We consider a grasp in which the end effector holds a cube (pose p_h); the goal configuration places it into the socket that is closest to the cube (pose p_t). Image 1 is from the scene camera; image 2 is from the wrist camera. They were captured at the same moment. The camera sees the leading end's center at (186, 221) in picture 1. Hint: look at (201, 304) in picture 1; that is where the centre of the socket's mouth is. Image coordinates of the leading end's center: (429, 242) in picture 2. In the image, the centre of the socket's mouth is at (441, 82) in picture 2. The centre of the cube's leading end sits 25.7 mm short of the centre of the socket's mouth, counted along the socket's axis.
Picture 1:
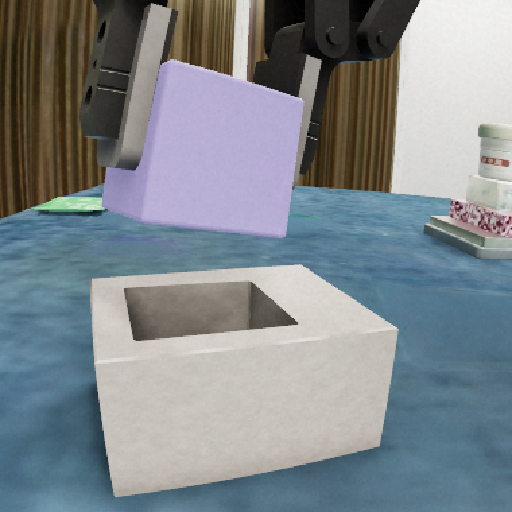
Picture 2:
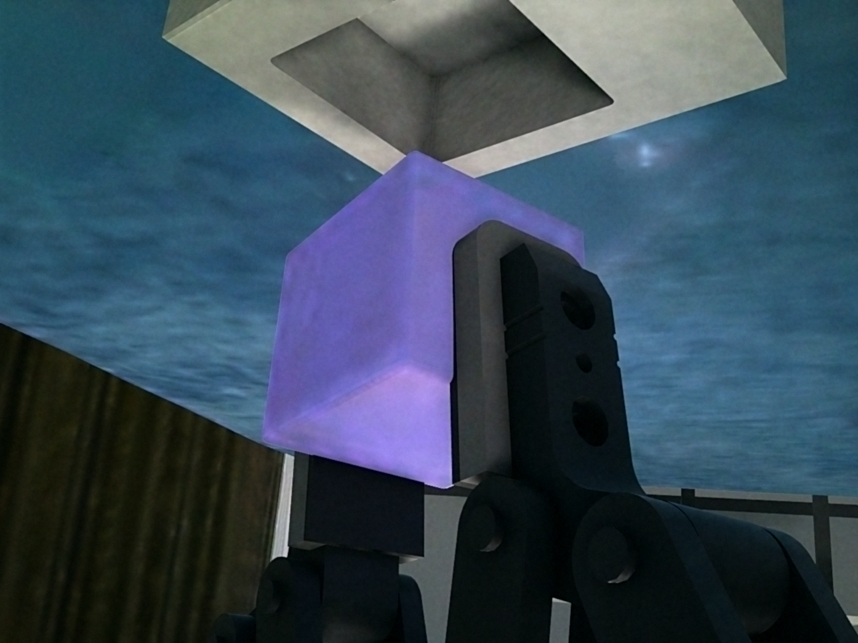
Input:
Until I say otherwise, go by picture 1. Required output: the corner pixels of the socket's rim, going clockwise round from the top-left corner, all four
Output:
(121, 288), (250, 279), (300, 324), (134, 341)

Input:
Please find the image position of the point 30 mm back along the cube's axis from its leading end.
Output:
(206, 107)

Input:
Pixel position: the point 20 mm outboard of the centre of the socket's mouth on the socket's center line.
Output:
(201, 236)

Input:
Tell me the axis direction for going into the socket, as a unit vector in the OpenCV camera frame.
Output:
[-0.04, 0.95, 0.32]

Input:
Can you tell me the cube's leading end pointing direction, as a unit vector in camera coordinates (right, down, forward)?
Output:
[-0.17, 0.97, 0.18]

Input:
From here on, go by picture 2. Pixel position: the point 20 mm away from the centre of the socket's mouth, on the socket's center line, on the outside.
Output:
(431, 187)

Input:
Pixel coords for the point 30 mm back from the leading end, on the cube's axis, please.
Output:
(427, 404)

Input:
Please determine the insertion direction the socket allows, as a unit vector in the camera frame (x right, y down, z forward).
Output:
[0.09, -0.94, 0.32]

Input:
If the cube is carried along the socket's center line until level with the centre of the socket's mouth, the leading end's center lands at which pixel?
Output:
(442, 112)

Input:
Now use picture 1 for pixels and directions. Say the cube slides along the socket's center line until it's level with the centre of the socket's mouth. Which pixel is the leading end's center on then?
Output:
(187, 315)

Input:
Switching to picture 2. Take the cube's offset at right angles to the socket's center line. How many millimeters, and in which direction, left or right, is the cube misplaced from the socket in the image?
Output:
1 mm, right

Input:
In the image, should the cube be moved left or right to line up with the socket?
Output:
Left

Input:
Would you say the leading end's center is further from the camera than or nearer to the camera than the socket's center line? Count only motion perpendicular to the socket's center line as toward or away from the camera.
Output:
further

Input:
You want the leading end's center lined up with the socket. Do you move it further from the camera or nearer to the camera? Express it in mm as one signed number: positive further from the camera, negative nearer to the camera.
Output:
-9

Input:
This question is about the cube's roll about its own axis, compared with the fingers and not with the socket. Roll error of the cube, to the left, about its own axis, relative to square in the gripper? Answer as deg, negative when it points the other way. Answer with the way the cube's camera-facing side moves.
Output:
+1

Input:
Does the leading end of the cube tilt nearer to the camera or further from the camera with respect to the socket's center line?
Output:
further

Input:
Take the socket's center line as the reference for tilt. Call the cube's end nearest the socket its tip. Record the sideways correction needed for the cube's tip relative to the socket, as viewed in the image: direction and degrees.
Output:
Right, 4°

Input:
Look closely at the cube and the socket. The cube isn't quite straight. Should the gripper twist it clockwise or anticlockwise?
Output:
clockwise

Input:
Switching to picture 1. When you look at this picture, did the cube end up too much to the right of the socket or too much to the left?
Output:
left

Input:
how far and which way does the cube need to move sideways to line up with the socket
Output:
4 mm right
